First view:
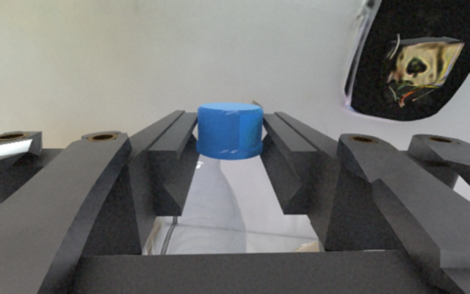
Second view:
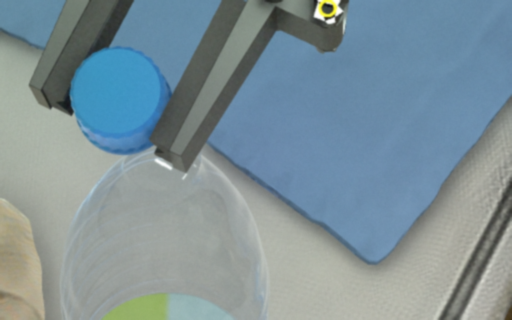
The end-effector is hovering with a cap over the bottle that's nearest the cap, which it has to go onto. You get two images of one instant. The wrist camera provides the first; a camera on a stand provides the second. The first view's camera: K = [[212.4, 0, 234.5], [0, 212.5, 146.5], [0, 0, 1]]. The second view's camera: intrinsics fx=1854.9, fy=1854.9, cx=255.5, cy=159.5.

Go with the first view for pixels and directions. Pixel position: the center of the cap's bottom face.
[229, 148]
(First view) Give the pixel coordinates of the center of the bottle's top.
[196, 152]
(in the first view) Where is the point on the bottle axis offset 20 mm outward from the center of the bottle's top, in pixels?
[195, 119]
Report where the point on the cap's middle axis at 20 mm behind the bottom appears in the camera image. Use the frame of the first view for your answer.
[230, 107]
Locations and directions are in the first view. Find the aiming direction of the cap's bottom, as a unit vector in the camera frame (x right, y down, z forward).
[-0.03, 0.95, 0.31]
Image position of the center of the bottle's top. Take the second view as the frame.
[162, 156]
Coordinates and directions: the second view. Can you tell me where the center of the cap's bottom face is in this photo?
[124, 107]
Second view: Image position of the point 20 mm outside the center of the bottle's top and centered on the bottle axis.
[161, 125]
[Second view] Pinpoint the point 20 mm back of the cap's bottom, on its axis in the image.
[117, 91]
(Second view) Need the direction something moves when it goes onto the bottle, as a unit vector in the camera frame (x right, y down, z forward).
[-0.04, 0.49, 0.87]
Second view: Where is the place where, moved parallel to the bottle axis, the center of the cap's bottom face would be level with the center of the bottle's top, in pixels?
[125, 120]
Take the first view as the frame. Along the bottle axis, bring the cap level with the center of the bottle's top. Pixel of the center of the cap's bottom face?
[228, 161]
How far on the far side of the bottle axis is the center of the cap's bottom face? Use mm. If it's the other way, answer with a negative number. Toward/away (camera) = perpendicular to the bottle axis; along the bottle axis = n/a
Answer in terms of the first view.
-7.1
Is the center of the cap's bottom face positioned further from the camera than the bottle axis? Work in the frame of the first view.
no
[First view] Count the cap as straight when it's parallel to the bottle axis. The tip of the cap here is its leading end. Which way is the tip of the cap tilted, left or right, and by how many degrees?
Right, 2 degrees
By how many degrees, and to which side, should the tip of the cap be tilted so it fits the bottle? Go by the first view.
2° to the left
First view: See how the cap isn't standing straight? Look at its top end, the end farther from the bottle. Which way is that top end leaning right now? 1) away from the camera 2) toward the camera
1
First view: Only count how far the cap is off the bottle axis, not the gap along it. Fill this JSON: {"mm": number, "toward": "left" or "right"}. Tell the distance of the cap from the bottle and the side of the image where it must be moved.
{"mm": 17.0, "toward": "left"}
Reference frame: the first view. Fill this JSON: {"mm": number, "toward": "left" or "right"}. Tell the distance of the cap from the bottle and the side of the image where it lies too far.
{"mm": 17.0, "toward": "right"}
